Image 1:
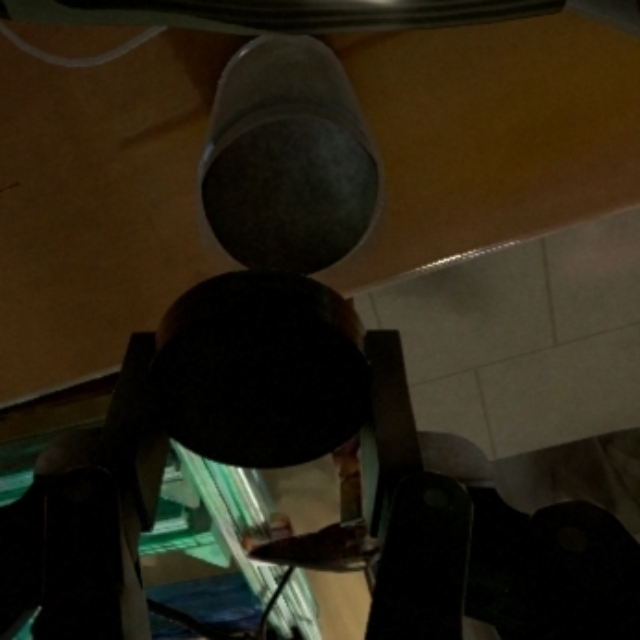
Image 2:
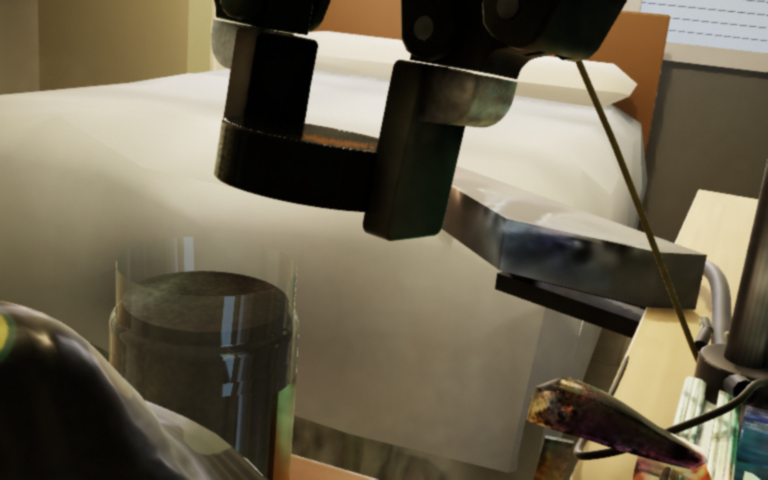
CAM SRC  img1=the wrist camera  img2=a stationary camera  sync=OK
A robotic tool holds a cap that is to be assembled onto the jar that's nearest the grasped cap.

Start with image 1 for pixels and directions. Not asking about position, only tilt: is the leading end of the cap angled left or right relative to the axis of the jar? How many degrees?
0°
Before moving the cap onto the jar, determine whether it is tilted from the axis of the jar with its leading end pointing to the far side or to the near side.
near side
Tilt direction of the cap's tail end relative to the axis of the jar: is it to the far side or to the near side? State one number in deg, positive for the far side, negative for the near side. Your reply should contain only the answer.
7
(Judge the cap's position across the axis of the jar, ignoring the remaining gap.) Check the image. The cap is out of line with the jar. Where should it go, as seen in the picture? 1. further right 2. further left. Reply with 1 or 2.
1
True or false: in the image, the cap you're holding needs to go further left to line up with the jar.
False
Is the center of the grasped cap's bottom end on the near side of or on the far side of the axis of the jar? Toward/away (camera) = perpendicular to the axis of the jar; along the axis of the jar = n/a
far side
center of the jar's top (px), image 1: (289, 202)
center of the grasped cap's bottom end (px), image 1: (260, 356)
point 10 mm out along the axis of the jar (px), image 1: (291, 220)
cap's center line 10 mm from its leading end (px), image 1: (259, 390)
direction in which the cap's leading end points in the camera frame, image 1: [0.05, -0.70, 0.71]
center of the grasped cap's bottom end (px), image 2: (310, 189)
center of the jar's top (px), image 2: (207, 298)
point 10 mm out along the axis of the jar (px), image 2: (208, 256)
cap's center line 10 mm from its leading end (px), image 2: (317, 146)
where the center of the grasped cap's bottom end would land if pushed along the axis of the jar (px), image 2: (303, 285)
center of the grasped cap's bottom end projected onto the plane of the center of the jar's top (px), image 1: (261, 299)
